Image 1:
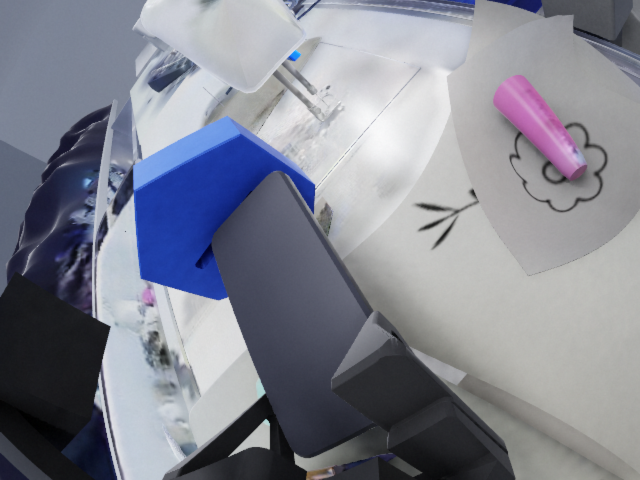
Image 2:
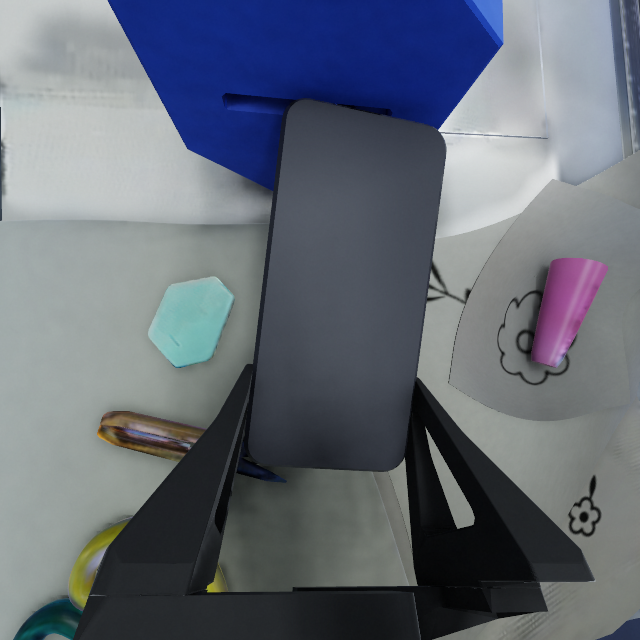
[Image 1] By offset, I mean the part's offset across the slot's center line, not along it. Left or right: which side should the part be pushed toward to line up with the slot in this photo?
left
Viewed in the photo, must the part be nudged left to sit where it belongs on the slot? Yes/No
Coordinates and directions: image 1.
Yes
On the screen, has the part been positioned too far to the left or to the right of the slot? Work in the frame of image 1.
It has been positioned too far to the right.
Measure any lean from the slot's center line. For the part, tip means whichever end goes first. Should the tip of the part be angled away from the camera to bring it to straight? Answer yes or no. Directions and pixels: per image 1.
yes
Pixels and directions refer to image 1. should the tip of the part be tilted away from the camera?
yes
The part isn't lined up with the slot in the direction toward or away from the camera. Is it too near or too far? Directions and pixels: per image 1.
Too near
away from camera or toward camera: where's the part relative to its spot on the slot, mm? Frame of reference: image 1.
toward camera, 17.7 mm
